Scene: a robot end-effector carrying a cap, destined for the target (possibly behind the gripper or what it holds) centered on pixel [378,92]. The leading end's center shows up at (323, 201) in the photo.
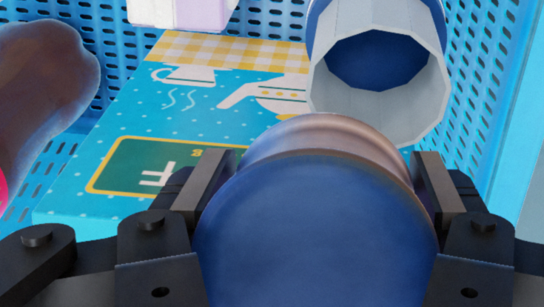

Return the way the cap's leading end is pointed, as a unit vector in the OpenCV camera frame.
[-0.01, -0.21, 0.98]
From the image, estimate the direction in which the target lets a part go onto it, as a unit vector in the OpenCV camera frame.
[0.02, -0.48, 0.88]
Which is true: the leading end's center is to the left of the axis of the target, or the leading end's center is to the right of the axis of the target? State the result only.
left
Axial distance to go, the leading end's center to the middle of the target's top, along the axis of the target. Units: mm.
25.0 mm
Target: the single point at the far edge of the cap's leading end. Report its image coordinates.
(321, 285)
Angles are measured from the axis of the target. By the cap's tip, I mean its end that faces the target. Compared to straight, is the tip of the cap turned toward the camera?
No
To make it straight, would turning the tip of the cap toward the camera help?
Yes
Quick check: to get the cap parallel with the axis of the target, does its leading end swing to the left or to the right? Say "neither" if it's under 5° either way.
neither
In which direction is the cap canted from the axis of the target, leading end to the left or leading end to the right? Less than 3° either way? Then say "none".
none
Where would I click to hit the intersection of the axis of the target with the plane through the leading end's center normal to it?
(380, 142)
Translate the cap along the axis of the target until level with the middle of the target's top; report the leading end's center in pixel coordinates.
(328, 146)
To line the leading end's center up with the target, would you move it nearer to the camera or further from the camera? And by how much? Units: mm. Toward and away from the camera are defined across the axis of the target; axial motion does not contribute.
nearer, 18.7 mm
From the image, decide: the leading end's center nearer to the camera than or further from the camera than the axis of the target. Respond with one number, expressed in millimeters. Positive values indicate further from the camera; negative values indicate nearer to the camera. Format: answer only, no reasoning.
18.7
